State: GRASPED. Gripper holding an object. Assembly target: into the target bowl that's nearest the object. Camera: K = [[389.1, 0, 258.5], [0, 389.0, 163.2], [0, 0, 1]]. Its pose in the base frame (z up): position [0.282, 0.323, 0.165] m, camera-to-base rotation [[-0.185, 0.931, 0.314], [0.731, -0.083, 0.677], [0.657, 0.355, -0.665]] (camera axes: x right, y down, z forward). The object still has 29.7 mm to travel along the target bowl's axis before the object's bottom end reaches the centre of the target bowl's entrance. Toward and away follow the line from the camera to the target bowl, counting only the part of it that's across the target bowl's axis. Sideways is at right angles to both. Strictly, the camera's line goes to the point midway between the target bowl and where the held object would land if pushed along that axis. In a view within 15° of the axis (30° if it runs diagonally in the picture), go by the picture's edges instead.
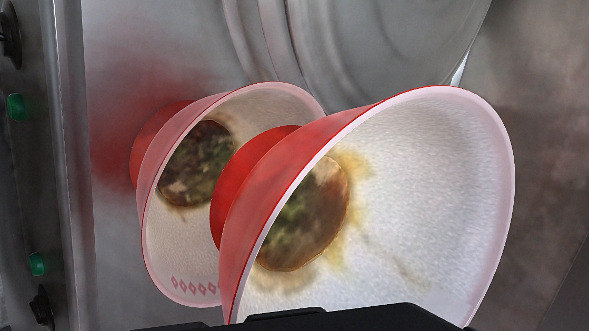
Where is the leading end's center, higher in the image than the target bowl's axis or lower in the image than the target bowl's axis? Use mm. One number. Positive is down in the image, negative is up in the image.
-9.8

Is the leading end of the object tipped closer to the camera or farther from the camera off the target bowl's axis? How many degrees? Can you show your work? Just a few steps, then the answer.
If it were straight, the object would be seen about 54° from end-on
It's seen about 42° from end-on
Its rear end leans 54 - 42 = 12° closer to the camera, so its leading end points farther from the camera
Answer: 12 deg farther

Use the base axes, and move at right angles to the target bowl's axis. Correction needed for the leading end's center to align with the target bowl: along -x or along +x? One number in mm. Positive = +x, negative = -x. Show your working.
Move down in the image ≈ 9.8 mm, along [0.86, -0.51, 0.00]
Move farther from the camera ≈ 12.9 mm, along [0.51, 0.86, 0.00]
x: 9.8 × 0.86 + 12.9 × 0.51 = 15.0 mm
Answer: 15.0

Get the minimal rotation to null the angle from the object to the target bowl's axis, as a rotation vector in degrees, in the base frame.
[-12, 4, 0]

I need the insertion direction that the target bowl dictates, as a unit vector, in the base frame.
[0.00, 0.00, -1.00]

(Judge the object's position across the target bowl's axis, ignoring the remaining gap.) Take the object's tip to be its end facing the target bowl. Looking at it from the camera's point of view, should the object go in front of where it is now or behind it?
behind

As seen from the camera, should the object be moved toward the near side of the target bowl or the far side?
far
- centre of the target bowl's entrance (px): (254, 201)
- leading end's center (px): (281, 201)
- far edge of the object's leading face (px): (324, 230)
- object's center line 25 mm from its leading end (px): (303, 216)
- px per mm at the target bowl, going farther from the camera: 0.9
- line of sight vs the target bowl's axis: 51 deg
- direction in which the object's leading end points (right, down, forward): [-0.51, -0.29, 0.81]
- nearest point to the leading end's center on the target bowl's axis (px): (282, 219)
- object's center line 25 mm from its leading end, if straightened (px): (309, 218)
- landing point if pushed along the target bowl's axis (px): (252, 184)
